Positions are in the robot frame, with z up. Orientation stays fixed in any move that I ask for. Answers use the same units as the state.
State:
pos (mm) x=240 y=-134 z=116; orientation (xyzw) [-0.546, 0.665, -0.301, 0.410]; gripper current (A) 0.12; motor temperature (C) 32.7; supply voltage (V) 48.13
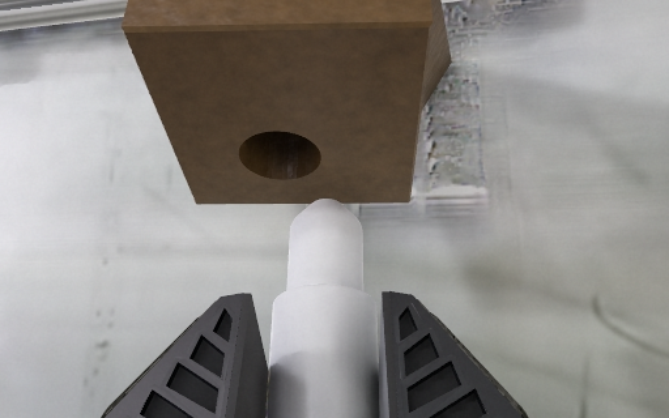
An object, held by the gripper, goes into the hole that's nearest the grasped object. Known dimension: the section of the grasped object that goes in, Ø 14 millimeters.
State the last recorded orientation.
[-0.546, 0.665, -0.301, 0.410]
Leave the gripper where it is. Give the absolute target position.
x=240 y=-134 z=116
